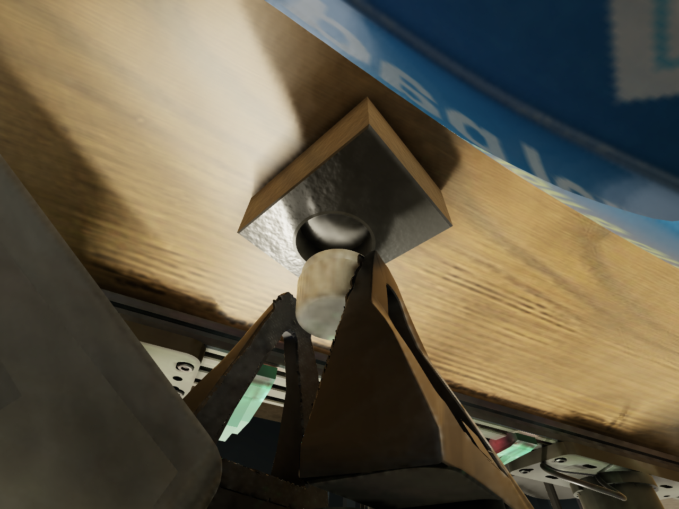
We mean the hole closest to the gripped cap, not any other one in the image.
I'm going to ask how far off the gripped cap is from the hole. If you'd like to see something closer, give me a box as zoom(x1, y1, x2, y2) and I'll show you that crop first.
zoom(240, 170, 430, 360)
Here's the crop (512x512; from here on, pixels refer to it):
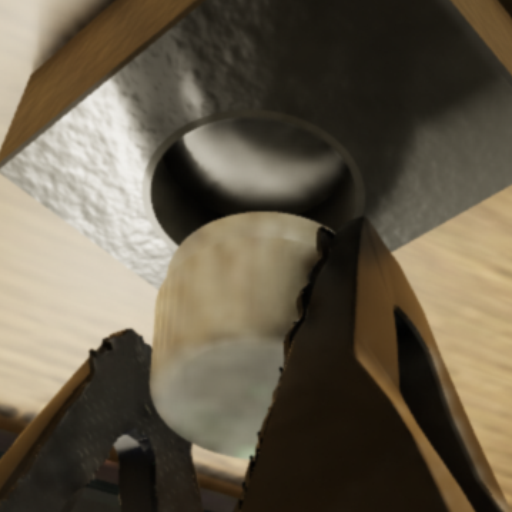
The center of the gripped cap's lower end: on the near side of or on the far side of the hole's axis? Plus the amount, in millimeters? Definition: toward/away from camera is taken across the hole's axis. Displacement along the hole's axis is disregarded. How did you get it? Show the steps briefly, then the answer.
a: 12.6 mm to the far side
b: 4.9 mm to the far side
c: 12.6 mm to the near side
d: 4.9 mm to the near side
Leading end at [265, 283], hole at [253, 200]
Gap along the axis ≈ 12.5 mm
Pushed straight in, it lands at [268, 225]
Its miss has a component of 23.7 px to the far side
Scale that way ≈ 4.81 px/mm
Offset = 23.7 / 4.81 = 4.9 mm
So: b
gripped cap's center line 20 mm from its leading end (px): [261, 394]
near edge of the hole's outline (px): [257, 116]
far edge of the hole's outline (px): [249, 272]
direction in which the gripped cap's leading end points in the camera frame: [0.03, -0.68, 0.73]
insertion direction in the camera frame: [0.03, -0.68, 0.73]
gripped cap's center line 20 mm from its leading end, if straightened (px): [259, 394]
